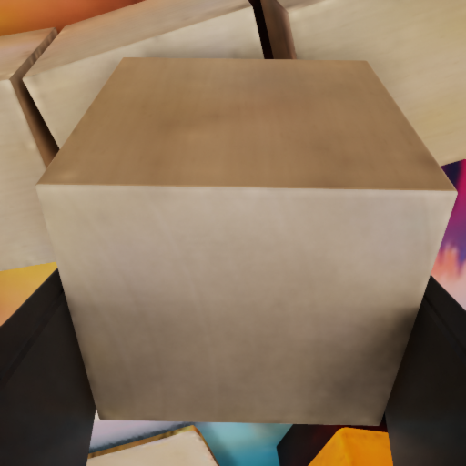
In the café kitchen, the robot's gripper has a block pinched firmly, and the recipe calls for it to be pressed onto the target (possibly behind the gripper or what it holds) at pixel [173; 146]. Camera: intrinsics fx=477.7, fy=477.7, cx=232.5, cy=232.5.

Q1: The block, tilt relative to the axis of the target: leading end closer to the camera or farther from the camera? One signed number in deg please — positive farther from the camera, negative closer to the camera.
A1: 0
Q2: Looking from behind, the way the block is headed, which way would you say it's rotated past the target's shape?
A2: Clockwise.
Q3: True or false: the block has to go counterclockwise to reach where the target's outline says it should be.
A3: True.
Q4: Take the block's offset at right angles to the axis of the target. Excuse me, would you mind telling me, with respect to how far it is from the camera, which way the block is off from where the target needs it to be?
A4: Too far from the camera
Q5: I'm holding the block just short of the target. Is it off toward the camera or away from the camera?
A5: It's off away from the camera.
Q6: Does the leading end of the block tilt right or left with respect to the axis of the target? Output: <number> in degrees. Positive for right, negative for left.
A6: 7
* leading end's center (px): (242, 164)
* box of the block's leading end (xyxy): [122, 56, 368, 248]
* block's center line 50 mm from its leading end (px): (241, 291)
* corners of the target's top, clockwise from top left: (19, 77), (253, 4), (297, 201), (114, 253)
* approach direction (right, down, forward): [-0.10, -0.58, 0.81]
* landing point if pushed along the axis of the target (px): (239, 152)
